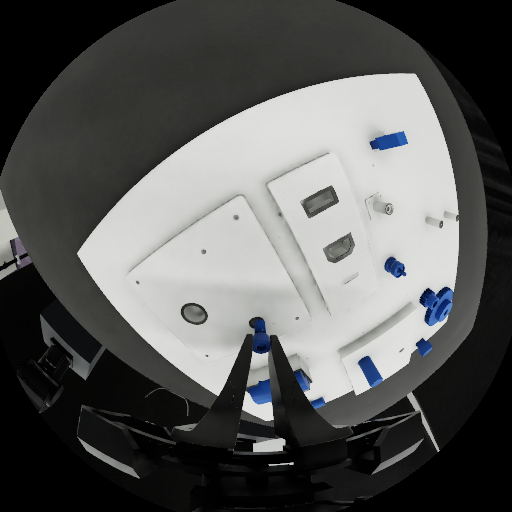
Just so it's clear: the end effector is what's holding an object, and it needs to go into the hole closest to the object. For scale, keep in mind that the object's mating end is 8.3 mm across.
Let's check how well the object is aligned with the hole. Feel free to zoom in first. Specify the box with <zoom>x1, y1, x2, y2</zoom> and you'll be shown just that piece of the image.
<zoom>210, 290, 310, 390</zoom>
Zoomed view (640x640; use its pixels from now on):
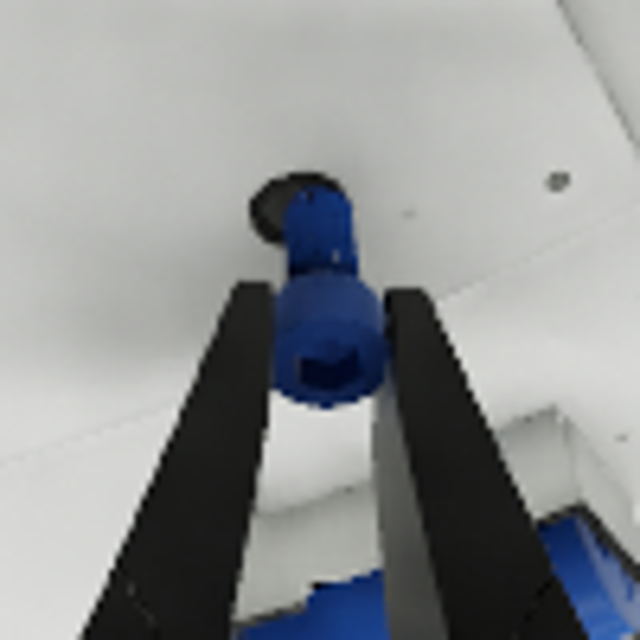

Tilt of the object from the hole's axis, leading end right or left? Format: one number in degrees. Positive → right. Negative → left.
1

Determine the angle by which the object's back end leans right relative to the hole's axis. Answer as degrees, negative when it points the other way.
-1

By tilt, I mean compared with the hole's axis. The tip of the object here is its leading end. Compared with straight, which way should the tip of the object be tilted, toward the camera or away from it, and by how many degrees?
Toward the camera, 8°

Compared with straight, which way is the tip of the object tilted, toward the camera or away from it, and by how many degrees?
Away from the camera, 8°

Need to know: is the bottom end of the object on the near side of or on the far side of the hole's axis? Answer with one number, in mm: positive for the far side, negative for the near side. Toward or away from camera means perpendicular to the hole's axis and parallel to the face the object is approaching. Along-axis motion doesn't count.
-0.5

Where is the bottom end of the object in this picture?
[318, 212]

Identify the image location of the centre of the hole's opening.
[300, 212]

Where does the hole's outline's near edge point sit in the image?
[297, 185]

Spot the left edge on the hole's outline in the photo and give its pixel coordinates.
[263, 215]

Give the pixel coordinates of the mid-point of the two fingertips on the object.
[313, 299]

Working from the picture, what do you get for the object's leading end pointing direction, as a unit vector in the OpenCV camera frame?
[-0.03, -0.23, 0.97]

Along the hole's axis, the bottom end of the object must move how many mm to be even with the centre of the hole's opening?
0.8 mm
